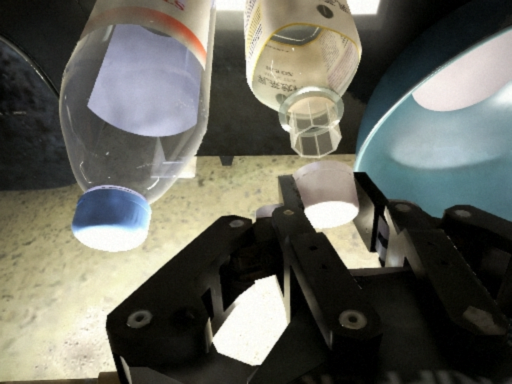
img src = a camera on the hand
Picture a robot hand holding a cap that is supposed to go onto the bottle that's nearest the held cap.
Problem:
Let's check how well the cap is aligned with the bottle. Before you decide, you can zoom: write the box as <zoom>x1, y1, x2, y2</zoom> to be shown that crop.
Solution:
<zoom>230, 110, 380, 260</zoom>
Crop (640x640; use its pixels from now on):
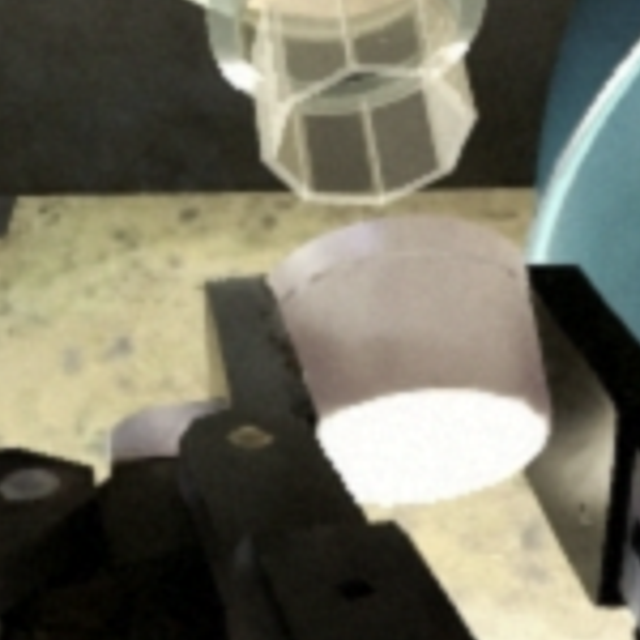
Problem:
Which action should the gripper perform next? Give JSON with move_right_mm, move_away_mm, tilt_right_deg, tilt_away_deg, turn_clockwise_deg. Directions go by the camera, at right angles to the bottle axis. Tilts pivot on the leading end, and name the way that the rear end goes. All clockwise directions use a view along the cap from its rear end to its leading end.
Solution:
{"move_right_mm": 0.4, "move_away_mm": -8.7, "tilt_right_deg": 1, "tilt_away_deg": -4, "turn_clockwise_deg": 0}
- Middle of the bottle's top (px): (367, 138)
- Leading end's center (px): (390, 291)
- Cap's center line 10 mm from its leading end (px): (403, 369)
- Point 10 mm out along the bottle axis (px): (379, 207)
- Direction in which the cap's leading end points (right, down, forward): [-0.04, -0.86, 0.51]
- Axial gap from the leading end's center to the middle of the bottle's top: 15.0 mm
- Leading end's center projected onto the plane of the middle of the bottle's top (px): (372, 188)
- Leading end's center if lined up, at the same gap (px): (385, 243)
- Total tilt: 4°
